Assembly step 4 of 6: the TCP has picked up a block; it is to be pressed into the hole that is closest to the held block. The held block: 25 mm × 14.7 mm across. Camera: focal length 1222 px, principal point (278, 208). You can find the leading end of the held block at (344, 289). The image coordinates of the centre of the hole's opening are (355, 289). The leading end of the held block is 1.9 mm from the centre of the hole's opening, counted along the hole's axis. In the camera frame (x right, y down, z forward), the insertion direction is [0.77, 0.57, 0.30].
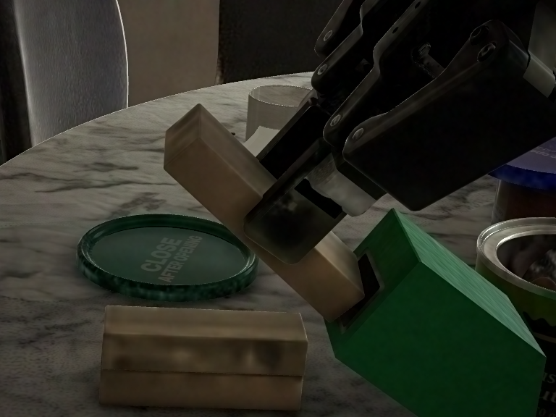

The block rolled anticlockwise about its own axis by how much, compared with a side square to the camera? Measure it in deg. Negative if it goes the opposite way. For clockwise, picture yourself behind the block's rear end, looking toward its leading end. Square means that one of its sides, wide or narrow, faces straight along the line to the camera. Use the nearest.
-19
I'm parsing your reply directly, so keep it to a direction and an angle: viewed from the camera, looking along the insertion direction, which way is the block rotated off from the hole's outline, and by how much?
clockwise 8°
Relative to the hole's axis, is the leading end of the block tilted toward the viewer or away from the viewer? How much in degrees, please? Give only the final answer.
Away, 7°
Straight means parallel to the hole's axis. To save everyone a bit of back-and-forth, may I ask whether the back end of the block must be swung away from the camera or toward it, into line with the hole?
Away
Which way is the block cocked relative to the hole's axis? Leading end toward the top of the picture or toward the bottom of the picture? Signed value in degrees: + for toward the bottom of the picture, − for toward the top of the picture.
6
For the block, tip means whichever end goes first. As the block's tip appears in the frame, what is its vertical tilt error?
Tip tilted down
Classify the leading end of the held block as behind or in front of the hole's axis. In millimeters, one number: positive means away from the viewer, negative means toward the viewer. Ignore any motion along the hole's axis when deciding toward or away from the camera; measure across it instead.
2.8
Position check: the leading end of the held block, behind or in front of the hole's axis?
Behind
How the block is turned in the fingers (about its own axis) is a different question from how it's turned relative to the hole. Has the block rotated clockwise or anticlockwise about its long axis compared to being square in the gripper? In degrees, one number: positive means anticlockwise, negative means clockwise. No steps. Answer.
-1
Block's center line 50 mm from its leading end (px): (239, 189)
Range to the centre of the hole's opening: 39.2 cm
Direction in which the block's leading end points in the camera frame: [0.66, 0.63, 0.40]
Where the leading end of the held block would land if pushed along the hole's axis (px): (348, 292)
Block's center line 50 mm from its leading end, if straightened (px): (222, 199)
